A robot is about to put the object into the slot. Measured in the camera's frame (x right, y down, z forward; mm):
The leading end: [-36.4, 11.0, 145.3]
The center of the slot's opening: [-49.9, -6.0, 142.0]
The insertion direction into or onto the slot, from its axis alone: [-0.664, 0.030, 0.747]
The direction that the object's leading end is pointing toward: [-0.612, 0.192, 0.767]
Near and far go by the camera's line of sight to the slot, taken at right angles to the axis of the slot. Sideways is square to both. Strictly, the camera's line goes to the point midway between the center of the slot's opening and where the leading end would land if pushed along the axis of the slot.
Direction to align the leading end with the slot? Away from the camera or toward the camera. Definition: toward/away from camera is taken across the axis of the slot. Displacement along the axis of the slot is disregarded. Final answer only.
toward

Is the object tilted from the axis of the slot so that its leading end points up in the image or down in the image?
down

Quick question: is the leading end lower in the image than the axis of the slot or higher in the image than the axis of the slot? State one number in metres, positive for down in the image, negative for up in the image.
+0.0175

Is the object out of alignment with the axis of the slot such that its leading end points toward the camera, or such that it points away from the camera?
away
